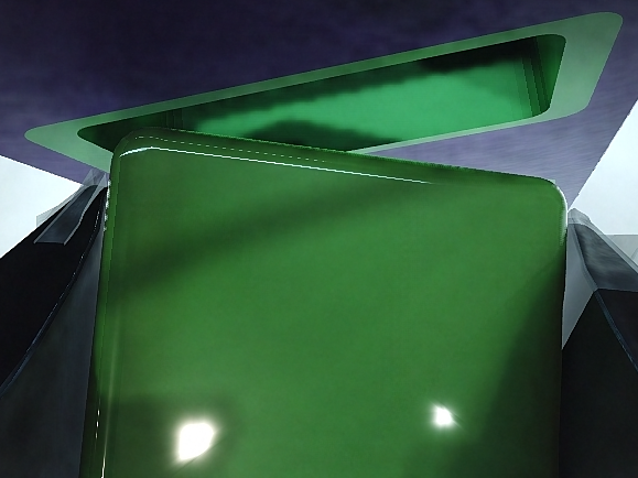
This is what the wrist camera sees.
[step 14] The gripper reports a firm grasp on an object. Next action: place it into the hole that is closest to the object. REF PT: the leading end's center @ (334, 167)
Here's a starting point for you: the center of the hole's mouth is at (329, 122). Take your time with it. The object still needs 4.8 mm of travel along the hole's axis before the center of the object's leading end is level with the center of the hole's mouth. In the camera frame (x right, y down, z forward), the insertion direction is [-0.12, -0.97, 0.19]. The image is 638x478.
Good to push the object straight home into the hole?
Not yet. Swing the object's back end 10.8° right and 4.3° toward the camera, pivoting on its leading end. Roll it 31.4° counterclockwise, as seen from its back end. Then push it straight in.

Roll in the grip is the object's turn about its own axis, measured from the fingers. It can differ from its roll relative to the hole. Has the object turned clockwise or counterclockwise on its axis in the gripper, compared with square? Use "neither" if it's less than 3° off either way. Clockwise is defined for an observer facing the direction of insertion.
Clockwise

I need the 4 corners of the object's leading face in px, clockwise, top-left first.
(123, 117), (573, 177), (465, 199), (116, 158)

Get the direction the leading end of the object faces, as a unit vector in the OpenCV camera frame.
[0.07, -0.99, 0.11]

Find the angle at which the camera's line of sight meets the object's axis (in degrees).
79.9°

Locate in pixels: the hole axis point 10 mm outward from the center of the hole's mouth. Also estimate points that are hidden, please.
(341, 215)

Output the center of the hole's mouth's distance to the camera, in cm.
7.4 cm

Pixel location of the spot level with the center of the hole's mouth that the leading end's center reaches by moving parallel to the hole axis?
(328, 124)

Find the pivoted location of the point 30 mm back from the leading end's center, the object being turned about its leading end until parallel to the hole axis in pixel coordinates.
(372, 468)

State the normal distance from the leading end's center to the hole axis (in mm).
0.5 mm
